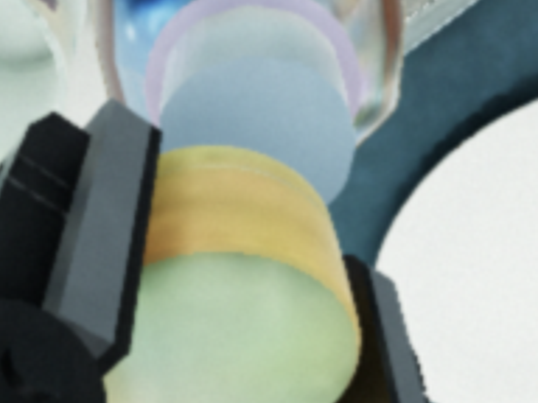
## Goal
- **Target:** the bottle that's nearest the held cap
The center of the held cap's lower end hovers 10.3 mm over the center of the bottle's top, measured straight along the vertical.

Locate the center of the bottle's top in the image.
(256, 149)
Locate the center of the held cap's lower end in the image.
(209, 253)
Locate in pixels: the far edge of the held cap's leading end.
(211, 344)
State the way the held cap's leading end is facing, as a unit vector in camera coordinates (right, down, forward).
[-0.07, -0.41, 0.91]
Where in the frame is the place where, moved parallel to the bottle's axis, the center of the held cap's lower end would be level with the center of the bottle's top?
(211, 209)
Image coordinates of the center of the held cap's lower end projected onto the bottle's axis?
(258, 190)
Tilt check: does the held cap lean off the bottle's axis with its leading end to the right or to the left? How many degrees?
3 degrees left
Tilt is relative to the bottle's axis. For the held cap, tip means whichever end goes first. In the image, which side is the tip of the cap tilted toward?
Left
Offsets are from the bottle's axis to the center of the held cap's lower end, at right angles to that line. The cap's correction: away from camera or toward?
Toward the camera.
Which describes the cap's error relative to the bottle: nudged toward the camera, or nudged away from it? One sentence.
It's nudged away from the camera.
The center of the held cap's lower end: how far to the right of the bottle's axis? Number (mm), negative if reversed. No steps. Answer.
-6.0
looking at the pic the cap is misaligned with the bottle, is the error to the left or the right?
to the left
